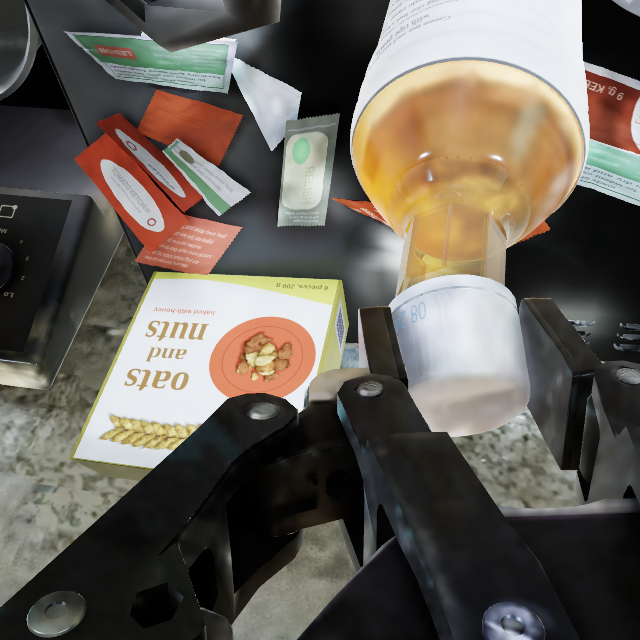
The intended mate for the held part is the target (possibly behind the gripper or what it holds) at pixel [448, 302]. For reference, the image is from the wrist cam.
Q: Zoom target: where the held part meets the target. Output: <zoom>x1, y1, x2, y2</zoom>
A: <zoom>310, 230, 530, 450</zoom>
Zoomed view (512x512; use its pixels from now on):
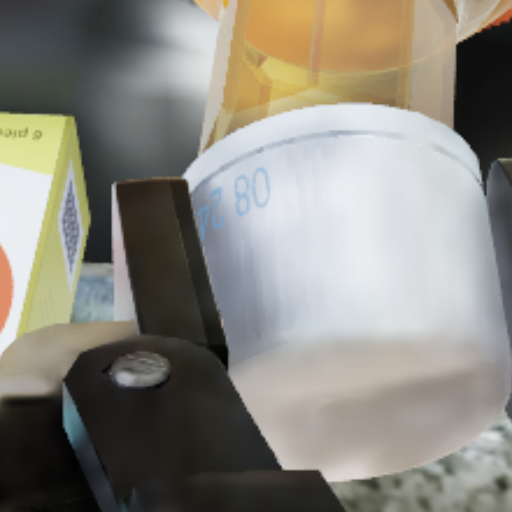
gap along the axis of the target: 4 mm
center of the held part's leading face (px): [325, 200]
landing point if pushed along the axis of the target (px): [327, 168]

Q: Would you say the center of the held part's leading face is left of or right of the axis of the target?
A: right
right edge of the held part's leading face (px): [481, 191]
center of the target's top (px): [321, 167]

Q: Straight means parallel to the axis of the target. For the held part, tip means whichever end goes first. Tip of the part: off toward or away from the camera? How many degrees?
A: Toward, 4°

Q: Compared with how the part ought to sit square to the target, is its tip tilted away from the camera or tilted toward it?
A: Toward it
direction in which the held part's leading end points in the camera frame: [-0.01, -0.81, 0.59]

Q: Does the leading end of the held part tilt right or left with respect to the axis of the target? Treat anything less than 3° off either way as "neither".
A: left

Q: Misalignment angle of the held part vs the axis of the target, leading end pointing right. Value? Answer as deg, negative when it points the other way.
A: -10

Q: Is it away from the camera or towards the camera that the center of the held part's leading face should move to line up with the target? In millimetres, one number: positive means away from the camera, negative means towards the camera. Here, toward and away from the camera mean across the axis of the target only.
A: 0
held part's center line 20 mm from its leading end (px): [348, 372]

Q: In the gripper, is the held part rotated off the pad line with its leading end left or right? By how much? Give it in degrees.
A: right, 1°
